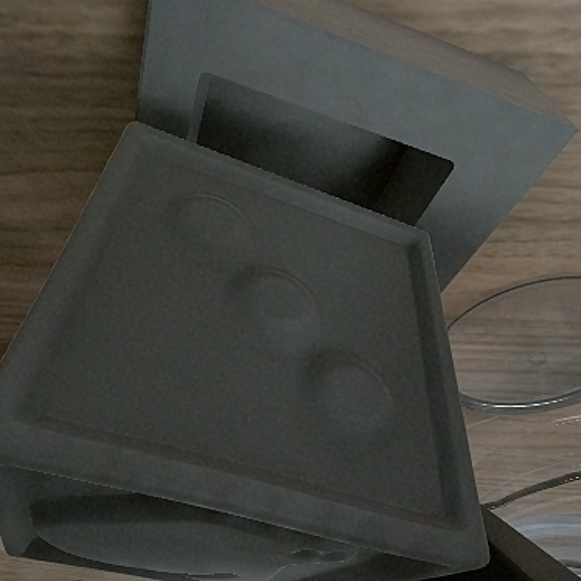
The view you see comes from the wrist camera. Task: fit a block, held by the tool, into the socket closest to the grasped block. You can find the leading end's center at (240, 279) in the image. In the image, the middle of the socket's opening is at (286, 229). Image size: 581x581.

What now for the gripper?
Tilt the block's back end 6.1° towards the camera, pivoting on its leading end. Twist it 3.0° counterclockwise, as seen from its back end. Move the block 9 mm right. Then push it straight in.

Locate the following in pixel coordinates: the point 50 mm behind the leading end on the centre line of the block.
(197, 526)

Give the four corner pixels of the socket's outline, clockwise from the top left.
(200, 69), (457, 163), (342, 332), (157, 279)

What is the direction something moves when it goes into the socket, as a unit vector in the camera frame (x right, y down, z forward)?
[0.09, -0.71, 0.69]

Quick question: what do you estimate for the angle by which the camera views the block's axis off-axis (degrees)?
46.8°

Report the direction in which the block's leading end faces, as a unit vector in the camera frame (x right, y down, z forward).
[0.11, -0.78, 0.61]

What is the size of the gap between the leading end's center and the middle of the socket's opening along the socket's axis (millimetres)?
21 mm

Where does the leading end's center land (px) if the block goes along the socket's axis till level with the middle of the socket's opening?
(249, 224)
